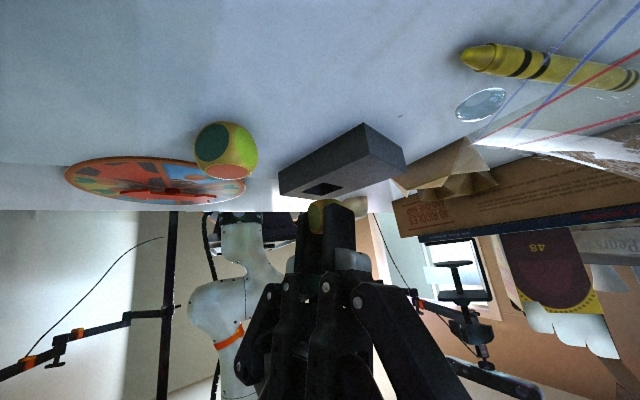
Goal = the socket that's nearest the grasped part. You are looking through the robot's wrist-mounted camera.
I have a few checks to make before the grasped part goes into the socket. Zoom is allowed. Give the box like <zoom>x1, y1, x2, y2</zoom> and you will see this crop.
<zoom>270, 150, 370, 250</zoom>
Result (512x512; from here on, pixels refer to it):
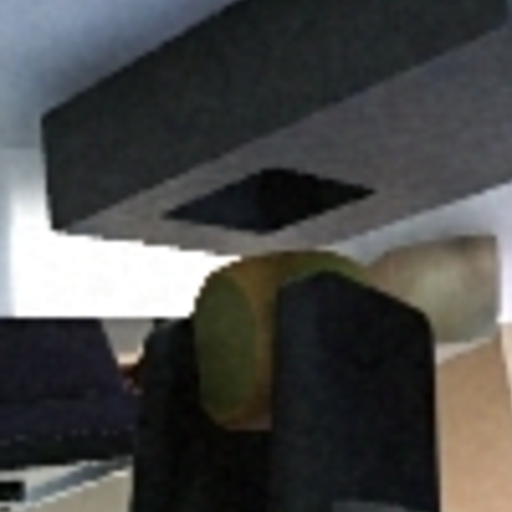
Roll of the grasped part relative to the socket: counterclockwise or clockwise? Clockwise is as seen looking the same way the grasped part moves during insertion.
counterclockwise
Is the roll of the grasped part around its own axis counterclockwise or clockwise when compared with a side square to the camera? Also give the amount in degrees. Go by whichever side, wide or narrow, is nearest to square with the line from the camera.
34° clockwise
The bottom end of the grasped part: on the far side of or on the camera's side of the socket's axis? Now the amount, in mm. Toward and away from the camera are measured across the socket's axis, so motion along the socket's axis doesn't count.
Can't tell exactly from this view: somewhere between 8.0 mm to the camera's side and 3.0 mm to the far side. I'd look again from closer, or from another side.
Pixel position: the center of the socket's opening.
[268, 203]
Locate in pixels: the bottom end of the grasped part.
[278, 269]
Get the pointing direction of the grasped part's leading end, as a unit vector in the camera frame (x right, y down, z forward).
[-0.12, -0.96, 0.26]
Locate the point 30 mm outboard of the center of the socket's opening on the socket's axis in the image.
[299, 434]
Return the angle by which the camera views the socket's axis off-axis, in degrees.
73
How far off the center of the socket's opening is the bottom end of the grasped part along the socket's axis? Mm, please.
9.0 mm
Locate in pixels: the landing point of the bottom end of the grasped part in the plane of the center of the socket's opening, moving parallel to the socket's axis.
[269, 203]
